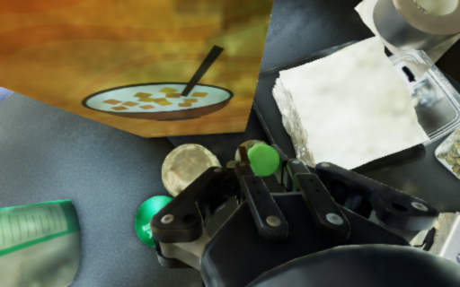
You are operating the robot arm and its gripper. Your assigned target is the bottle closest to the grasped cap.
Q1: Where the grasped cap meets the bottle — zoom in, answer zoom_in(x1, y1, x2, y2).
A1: zoom_in(210, 100, 310, 200)
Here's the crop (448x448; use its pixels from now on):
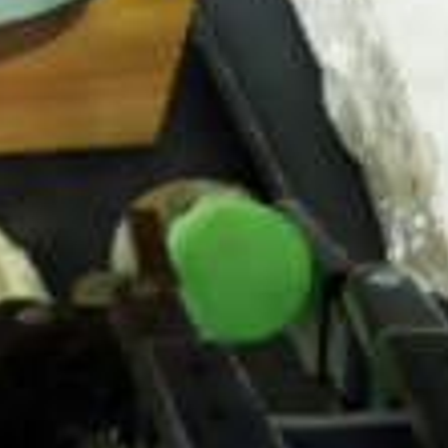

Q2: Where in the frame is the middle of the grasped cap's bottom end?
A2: [225, 263]

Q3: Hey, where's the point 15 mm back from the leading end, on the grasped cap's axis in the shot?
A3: [242, 273]

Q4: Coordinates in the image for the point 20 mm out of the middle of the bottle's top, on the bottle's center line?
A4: [239, 219]

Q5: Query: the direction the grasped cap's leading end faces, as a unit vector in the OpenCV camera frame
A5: [-0.02, -0.04, 1.00]

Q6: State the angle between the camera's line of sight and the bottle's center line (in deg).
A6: 10 degrees

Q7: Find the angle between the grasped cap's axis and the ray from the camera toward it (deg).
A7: 13 degrees

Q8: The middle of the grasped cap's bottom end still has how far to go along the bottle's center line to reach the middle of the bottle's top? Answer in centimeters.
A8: Hard to tell when looking along the axis: roughly 0 to 1.6 cm. A side view would help.

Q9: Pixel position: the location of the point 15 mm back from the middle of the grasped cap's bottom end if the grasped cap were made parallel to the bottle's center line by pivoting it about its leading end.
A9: [237, 257]

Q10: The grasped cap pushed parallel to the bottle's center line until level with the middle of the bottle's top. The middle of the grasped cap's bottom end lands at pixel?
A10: [223, 264]

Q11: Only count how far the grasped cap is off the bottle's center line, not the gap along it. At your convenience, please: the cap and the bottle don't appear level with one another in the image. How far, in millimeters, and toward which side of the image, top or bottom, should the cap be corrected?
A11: Toward the top, 7 mm

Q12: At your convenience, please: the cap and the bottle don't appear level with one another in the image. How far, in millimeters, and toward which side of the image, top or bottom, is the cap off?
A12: Toward the bottom, 7 mm

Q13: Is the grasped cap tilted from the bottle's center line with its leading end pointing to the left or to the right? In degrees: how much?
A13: left, 3 degrees

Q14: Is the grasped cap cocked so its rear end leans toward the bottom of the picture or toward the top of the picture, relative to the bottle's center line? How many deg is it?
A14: down, 12 degrees

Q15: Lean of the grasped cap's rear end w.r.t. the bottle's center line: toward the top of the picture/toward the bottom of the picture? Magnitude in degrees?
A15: down, 12 degrees
